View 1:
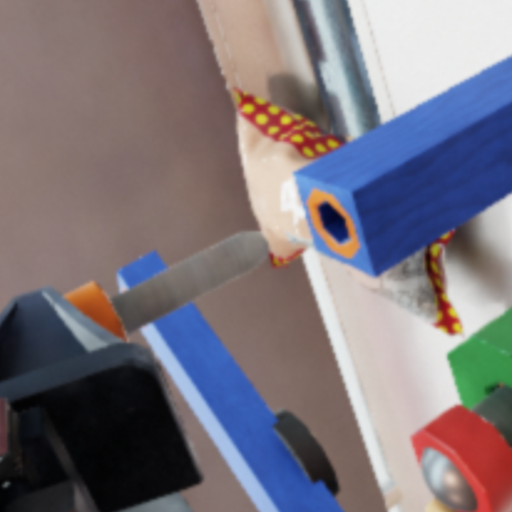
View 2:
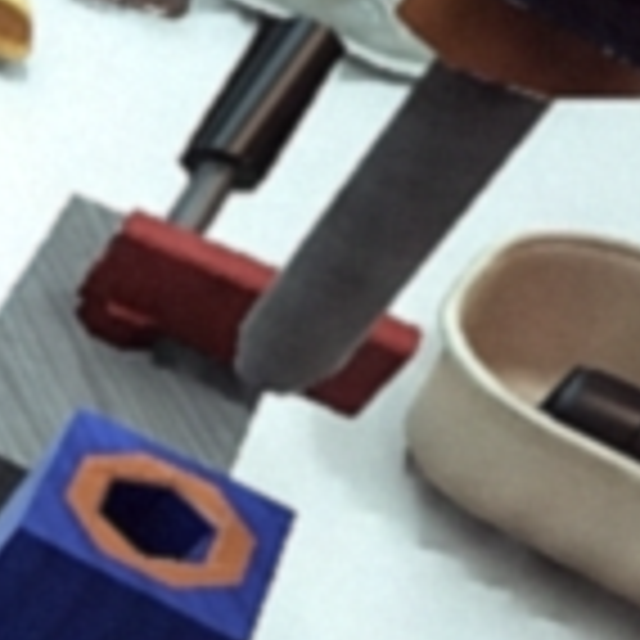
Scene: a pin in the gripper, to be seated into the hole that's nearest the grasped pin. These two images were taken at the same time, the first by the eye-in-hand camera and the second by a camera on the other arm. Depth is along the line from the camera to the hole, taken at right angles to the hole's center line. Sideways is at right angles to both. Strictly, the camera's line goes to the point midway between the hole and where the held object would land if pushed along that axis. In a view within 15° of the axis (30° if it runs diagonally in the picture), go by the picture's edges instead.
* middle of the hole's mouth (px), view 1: (332, 223)
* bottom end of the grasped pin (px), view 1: (263, 242)
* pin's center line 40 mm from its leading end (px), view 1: (128, 311)
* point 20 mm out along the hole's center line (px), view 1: (273, 257)
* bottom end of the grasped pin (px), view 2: (266, 376)
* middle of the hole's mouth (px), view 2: (159, 517)
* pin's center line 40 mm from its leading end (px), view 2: (491, 81)
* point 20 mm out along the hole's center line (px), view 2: (254, 410)
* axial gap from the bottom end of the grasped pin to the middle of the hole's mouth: 21.1 mm
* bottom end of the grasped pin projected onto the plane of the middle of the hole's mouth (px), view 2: (167, 490)
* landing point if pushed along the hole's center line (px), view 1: (326, 206)
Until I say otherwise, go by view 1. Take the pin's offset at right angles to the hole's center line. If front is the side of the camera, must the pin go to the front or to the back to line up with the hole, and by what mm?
To the back, 2.4 mm.
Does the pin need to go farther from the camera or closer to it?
Farther from the camera, by 2.4 mm.
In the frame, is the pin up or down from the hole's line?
It's up from the line in the frame.
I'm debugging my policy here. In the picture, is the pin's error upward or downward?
Upward
